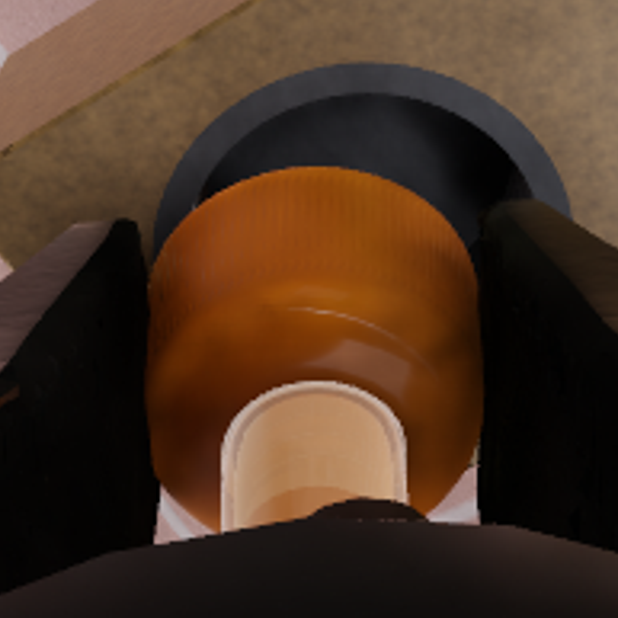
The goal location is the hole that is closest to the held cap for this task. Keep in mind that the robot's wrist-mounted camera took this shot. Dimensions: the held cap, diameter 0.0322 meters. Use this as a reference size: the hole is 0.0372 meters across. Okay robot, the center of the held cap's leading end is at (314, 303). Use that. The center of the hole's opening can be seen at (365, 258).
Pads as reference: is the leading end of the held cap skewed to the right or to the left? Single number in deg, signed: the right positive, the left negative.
2
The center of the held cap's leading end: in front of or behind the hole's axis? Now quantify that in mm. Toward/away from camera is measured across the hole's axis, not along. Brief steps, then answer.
Leading end at (314, 303), hole at (365, 258)
Gap along the axis ≈ 9.3 mm
Pushed straight in, it lands at (314, 258)
Its miss has a component of 2.4 px toward the viewer
Scale that way ≈ 8.51 px/mm
Offset = 2.4 / 8.51 = 0.3 mm
=> 0.3 mm in front
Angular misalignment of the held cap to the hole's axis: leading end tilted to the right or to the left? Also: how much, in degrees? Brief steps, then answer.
Leading end at (314, 303)
20 mm back along its center line: (312, 434)
If it were straight, that would be at (314, 421)
The difference has a component of 2.2 px to the left
At about 11.65 px/mm, that's 2.2 / 11.65 = 0.2 mm
Its tail end leans asin(0.2 / 20) = 1° that way, so its leading end points to the right
=> 1° right
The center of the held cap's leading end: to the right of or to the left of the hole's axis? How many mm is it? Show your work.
Leading end at (314, 303), hole at (365, 258)
Gap along the axis ≈ 9.3 mm
Pushed straight in, it lands at (314, 258)
Its miss has a component of 51.9 px to the left
Scale that way ≈ 9.68 px/mm
Offset = 51.9 / 9.68 = 5.4 mm
=> 5.4 mm left
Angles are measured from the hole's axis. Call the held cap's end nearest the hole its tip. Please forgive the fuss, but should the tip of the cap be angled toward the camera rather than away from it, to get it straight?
No
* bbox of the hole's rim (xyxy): [185, 93, 543, 409]
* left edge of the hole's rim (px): (184, 266)
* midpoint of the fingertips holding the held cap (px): (314, 323)
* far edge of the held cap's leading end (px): (319, 434)
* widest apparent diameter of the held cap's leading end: 329 px
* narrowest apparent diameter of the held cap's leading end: 273 px
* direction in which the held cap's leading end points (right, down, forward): [-0.08, -0.46, 0.89]
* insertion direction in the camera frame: [-0.09, -0.40, 0.91]
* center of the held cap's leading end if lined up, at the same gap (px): (368, 303)
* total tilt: 4°
